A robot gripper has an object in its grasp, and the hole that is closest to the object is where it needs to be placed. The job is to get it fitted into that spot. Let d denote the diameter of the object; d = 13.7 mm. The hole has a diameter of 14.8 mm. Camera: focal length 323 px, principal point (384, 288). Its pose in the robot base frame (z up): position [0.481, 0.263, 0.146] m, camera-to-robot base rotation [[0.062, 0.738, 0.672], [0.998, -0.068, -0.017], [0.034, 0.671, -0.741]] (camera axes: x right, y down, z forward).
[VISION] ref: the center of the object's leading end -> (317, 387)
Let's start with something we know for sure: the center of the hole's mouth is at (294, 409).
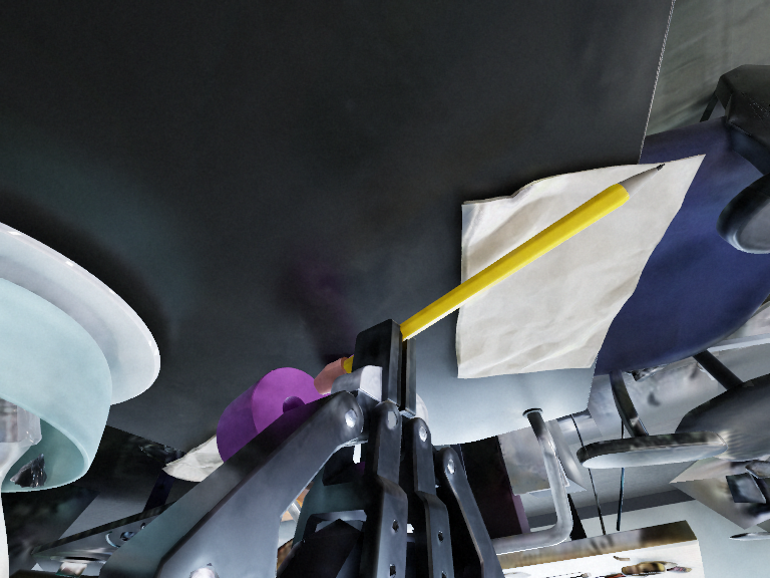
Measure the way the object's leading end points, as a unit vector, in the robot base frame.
[0.60, -0.80, 0.08]
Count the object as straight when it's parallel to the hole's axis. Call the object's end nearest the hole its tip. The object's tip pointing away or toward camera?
toward
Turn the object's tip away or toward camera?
away
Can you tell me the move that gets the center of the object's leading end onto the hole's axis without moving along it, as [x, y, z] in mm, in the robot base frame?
[1.7, 1.6, 1.5]
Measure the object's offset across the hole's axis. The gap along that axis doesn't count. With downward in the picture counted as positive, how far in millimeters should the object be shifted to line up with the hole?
+2.8 mm
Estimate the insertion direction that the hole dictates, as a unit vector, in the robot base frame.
[0.68, -0.74, 0.00]
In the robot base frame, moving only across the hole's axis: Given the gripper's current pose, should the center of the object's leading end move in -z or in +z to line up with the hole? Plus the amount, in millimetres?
+z, 1.5 mm
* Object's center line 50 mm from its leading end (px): (393, 339)
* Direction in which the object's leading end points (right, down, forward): [-0.76, 0.55, 0.36]
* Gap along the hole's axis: 23.2 mm
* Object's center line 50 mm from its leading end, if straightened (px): (386, 340)
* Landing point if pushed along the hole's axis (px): (291, 405)
